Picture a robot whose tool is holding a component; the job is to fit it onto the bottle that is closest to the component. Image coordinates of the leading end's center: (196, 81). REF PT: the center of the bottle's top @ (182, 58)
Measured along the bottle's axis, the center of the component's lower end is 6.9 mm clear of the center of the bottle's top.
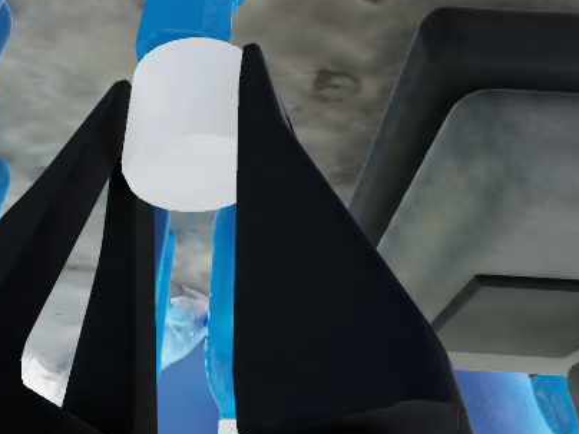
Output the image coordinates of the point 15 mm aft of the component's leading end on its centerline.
(195, 136)

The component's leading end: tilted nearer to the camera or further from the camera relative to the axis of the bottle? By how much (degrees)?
further, 6.9°

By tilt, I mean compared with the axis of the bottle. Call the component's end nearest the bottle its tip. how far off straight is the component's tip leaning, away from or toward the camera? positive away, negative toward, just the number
+6.9°

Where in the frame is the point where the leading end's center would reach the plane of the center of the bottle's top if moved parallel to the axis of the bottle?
(199, 58)

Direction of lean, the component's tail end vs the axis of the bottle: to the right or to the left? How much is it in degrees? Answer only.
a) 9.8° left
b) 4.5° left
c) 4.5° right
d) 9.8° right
c

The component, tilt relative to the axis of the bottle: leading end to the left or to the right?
left

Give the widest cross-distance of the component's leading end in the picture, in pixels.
126 px

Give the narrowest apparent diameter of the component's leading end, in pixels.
83 px

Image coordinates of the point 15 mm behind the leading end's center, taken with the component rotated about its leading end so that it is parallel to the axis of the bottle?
(189, 140)
